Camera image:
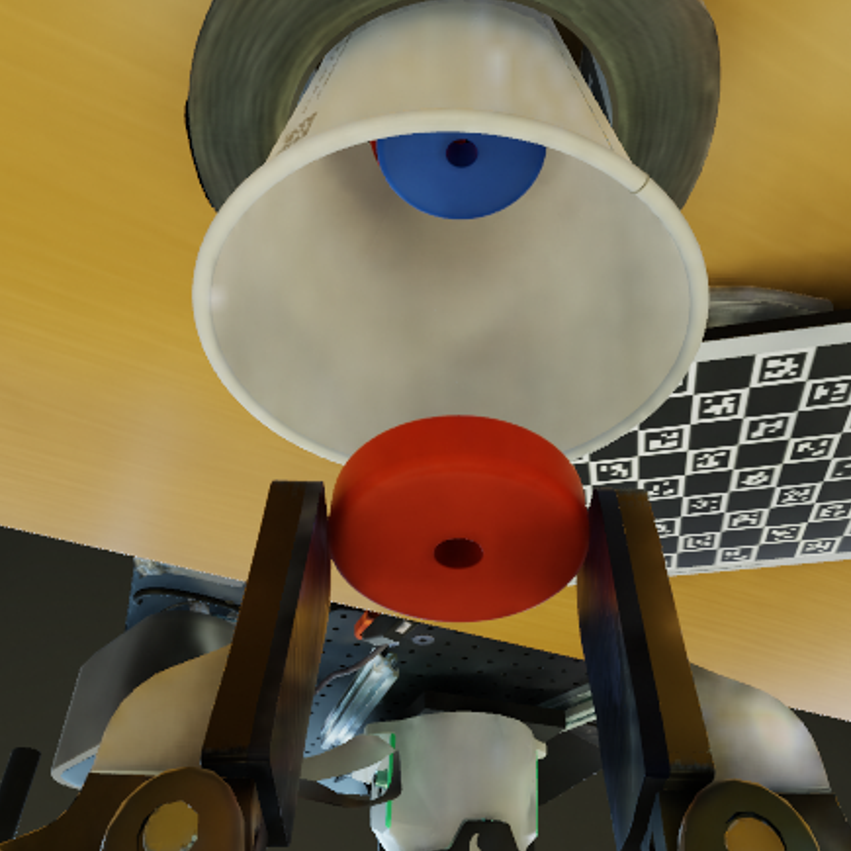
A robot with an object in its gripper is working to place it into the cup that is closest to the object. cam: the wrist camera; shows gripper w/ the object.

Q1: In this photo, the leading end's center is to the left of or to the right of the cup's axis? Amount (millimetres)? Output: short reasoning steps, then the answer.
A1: Leading end at (457, 499), cup at (452, 340)
Gap along the axis ≈ 32.7 mm
Pushed straight in, it lands at (454, 342)
Its miss has a component of 2.4 px right
Scale that way ≈ 5.59 px/mm
Offset = 2.4 / 5.59 = 0.4 mm
Answer: 0.4 mm right
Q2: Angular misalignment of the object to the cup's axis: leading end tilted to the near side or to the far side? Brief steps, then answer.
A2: If it were straight, the object would be seen about 57° from end-on
It's seen about 50° from end-on
Its rear end leans 57 - 50 = 7° to the near side, so its leading end points to the far side
Answer: Far side
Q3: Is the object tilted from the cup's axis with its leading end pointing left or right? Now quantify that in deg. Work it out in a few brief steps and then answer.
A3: Leading end at (457, 499)
10 mm back along its center line: (458, 554)
If it were straight, that would be at (459, 560)
The difference has a component of 0.6 px left
At about 7.14 px/mm, that's 0.6 / 7.14 = 0.1 mm
Its rear end leans asin(0.1 / 10) = 1° that way, so its leading end points right
Answer: 1° right
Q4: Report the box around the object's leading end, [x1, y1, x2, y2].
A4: [334, 409, 581, 573]
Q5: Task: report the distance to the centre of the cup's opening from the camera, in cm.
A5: 13.8 cm
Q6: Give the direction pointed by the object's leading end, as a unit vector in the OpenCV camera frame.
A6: [0.01, -0.63, 0.78]
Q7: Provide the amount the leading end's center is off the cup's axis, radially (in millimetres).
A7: 0.7
